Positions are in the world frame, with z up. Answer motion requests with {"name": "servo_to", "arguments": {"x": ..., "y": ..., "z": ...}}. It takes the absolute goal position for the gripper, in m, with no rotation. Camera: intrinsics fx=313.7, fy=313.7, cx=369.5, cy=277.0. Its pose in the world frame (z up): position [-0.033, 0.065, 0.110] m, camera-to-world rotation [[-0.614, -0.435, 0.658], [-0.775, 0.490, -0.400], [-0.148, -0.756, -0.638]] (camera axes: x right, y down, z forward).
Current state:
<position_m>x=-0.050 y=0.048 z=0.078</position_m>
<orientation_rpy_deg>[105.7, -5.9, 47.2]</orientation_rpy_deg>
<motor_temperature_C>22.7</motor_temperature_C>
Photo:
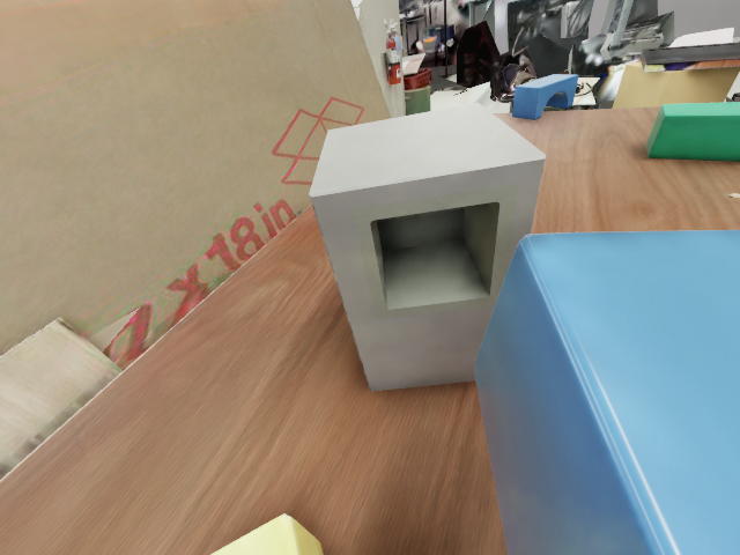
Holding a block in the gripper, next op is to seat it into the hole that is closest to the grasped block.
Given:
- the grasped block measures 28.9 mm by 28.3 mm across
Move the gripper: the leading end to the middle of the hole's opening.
{"name": "servo_to", "arguments": {"x": -0.012, "y": 0.039, "z": 0.062}}

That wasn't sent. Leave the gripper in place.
{"name": "servo_to", "arguments": {"x": -0.050, "y": 0.048, "z": 0.078}}
